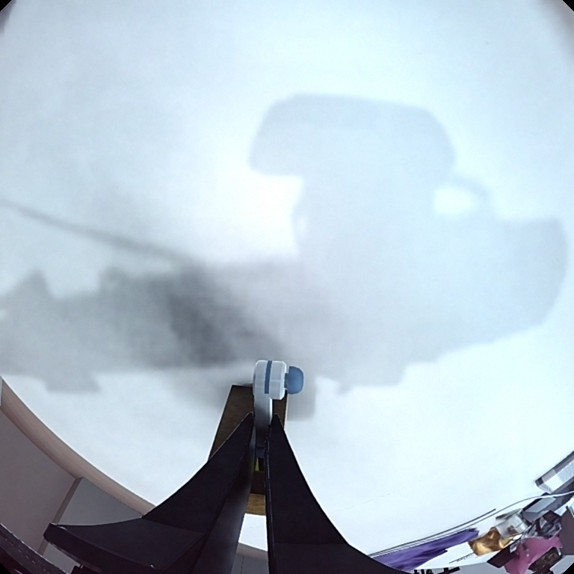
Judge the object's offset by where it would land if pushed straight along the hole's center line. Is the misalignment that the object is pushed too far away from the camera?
Yes
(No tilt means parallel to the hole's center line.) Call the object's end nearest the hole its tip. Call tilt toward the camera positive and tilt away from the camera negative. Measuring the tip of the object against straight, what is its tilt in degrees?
+14.4°
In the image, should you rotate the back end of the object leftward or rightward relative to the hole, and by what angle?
Leftward, 1.9°
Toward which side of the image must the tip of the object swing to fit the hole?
Right
